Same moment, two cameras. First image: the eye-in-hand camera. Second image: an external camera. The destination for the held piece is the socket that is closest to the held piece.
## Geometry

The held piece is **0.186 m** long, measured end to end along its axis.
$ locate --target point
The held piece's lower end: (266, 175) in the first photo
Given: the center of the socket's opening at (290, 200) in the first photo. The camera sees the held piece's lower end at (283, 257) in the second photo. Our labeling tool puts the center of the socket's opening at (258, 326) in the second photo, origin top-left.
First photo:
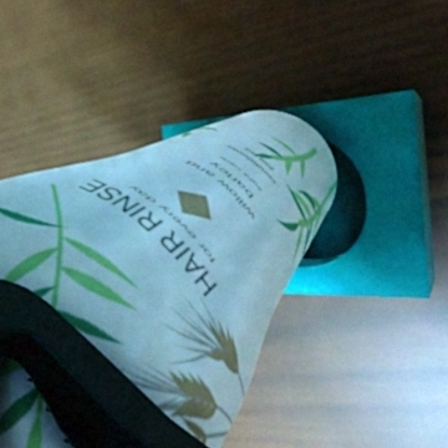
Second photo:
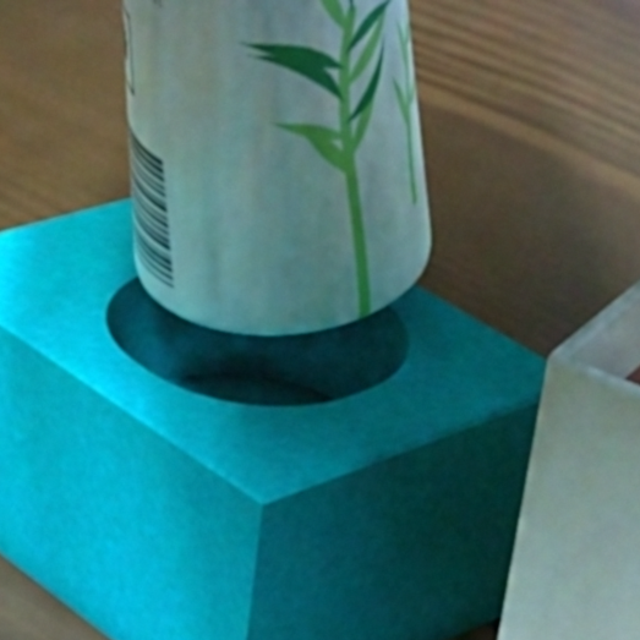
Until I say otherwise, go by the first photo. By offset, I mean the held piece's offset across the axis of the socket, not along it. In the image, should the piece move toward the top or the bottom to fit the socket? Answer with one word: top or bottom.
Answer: bottom
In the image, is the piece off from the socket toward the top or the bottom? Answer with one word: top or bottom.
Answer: top
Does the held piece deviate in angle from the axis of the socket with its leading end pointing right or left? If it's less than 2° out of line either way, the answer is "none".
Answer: none
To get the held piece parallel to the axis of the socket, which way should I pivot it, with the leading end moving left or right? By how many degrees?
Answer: 0.8° left
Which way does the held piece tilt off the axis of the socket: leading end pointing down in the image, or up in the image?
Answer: Up
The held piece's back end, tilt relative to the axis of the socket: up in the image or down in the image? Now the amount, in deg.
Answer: 11.4° down
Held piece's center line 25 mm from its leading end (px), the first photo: (244, 191)
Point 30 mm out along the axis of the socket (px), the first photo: (268, 204)
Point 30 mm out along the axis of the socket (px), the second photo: (277, 158)
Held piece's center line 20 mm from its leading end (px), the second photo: (275, 151)
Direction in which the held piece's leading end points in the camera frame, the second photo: [0.05, 0.80, 0.60]
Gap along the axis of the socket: 7.5 mm
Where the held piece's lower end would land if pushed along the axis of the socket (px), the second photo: (278, 297)
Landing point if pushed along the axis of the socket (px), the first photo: (271, 175)
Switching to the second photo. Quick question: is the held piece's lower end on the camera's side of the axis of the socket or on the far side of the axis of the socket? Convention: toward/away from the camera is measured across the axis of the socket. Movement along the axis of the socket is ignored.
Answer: Far side
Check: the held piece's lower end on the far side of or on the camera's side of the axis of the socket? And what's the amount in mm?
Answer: 11.4 mm to the far side
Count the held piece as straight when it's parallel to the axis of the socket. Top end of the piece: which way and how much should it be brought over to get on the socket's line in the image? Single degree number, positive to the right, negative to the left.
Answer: 9.3°
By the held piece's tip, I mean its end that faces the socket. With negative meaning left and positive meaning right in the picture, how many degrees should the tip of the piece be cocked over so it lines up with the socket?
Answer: -9.3°
